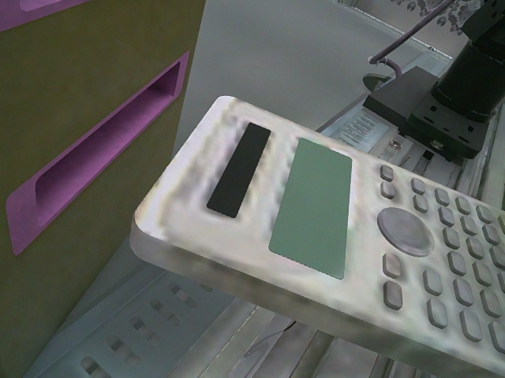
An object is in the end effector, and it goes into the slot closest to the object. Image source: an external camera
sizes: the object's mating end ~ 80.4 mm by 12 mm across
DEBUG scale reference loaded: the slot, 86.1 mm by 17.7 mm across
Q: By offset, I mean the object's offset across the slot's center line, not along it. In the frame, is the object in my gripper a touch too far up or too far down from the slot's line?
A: down

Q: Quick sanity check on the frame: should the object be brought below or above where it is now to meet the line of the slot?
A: Above
